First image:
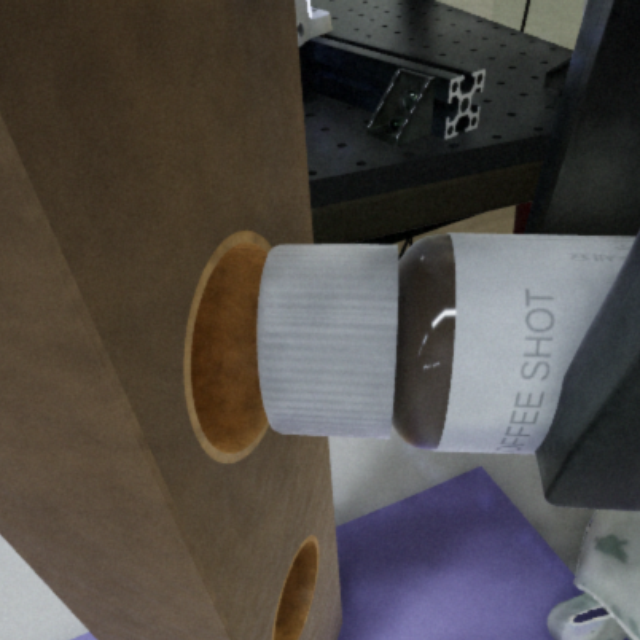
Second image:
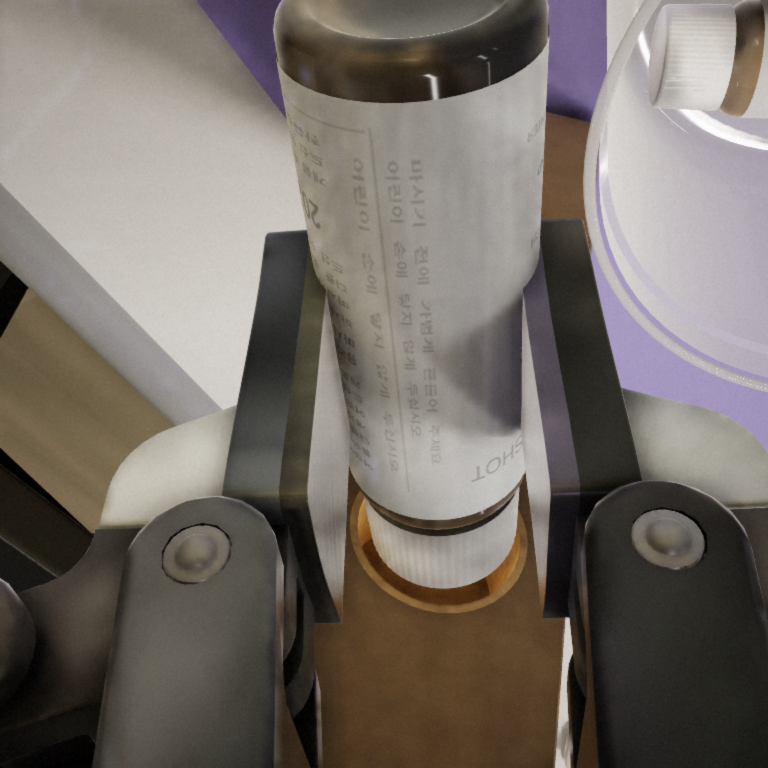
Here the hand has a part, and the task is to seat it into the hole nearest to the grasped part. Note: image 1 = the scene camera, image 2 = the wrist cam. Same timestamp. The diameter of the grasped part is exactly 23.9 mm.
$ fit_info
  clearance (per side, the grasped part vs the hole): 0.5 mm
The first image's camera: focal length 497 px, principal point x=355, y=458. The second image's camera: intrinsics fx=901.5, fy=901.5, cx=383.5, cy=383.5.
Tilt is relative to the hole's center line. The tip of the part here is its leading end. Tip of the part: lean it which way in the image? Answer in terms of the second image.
Left
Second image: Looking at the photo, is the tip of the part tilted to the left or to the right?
To the right.
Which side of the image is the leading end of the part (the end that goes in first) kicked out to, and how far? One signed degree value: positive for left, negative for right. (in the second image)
-13°
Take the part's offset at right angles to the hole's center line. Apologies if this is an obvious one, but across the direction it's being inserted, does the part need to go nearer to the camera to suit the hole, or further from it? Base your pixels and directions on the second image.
further
